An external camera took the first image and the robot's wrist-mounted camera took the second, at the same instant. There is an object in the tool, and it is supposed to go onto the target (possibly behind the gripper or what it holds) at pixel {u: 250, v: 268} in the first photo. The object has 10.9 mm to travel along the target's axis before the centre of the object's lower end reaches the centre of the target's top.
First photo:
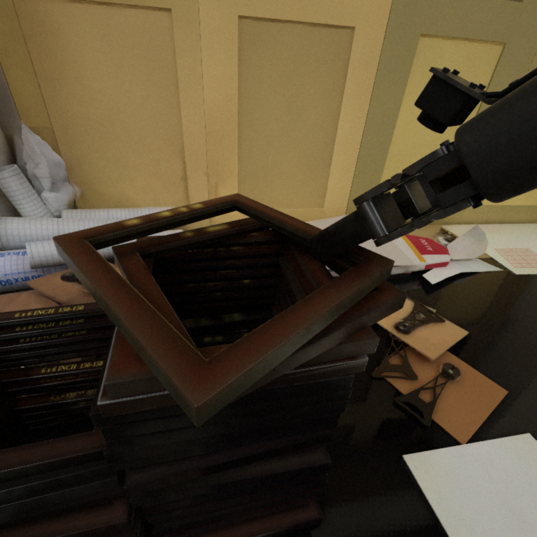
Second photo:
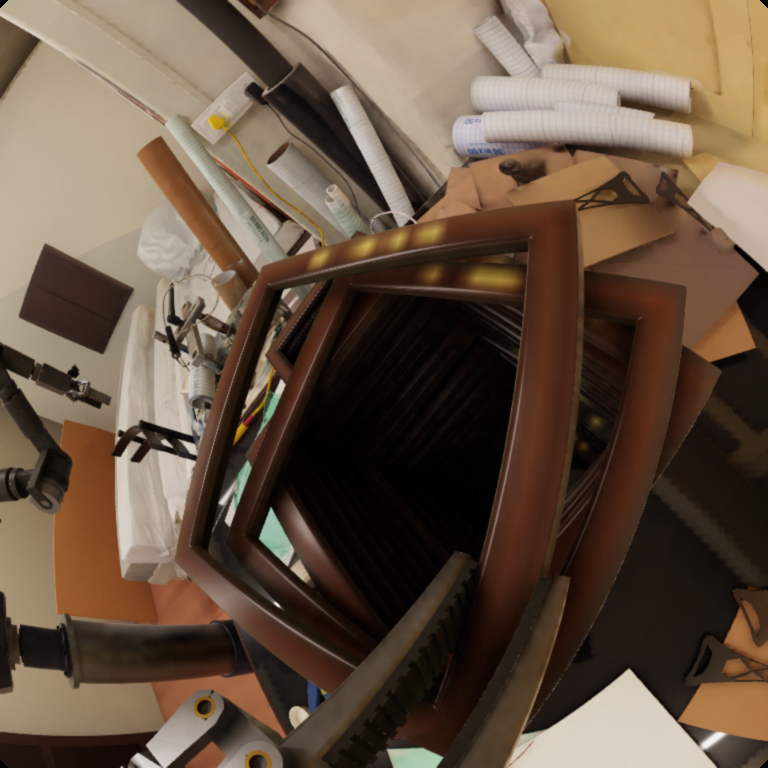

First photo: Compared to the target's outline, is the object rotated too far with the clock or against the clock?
against
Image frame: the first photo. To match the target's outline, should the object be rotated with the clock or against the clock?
with
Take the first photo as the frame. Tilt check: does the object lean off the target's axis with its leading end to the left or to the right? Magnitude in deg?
left, 0.8 degrees
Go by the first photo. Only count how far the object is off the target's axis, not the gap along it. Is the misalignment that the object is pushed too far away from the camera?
No
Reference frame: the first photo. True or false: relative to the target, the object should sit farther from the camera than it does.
True
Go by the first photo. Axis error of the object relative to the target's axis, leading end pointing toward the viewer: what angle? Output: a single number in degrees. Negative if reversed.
0.4
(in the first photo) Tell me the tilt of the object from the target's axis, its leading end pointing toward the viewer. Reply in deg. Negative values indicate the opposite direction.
0.4
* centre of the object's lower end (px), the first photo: (226, 265)
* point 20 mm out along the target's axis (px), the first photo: (250, 247)
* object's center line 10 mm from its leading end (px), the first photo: (226, 254)
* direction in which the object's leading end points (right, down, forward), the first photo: [-0.07, 0.84, 0.54]
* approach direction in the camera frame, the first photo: [-0.06, 0.84, 0.55]
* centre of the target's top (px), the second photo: (399, 458)
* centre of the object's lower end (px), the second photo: (340, 439)
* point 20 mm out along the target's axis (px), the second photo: (368, 448)
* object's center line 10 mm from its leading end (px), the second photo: (323, 433)
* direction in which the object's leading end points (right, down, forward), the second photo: [0.55, 0.33, 0.76]
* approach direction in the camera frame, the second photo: [0.57, 0.34, 0.75]
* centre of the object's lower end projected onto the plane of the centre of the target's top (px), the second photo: (357, 444)
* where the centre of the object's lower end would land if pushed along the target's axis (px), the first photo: (226, 277)
